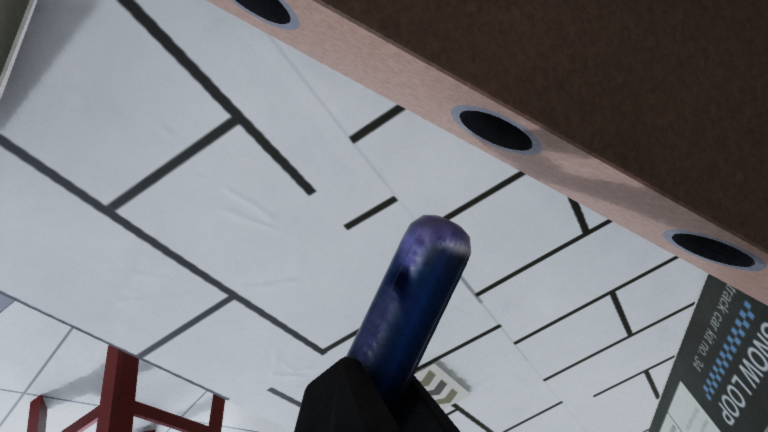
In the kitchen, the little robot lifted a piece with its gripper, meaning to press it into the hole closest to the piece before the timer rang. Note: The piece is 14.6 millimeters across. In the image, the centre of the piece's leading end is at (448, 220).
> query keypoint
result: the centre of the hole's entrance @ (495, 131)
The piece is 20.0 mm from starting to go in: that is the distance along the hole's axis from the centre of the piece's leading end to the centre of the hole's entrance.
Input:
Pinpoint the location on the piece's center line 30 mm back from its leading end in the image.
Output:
(387, 349)
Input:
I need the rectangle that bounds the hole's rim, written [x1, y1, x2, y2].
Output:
[459, 110, 532, 150]
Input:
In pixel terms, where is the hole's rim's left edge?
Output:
(459, 114)
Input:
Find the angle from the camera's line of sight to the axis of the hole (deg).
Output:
71.4 deg
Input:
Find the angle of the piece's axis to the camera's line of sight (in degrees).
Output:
86.5 deg
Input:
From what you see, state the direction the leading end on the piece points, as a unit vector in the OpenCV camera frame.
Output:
[0.43, -0.90, 0.02]
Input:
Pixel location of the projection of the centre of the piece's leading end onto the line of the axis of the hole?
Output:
(452, 218)
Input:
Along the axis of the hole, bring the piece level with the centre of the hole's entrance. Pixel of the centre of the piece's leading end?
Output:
(489, 138)
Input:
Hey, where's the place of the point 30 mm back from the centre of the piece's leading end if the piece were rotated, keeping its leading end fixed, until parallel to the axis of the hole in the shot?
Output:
(385, 350)
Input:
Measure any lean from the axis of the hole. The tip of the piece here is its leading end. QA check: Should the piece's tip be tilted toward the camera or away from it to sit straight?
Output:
The tip should be tilted 4.3° away from the camera.
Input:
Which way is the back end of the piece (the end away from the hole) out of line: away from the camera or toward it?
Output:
Away from the camera
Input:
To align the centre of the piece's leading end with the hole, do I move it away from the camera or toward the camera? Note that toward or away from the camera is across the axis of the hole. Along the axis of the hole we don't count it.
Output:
Toward
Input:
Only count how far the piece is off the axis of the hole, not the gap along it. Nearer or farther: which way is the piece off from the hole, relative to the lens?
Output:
Farther
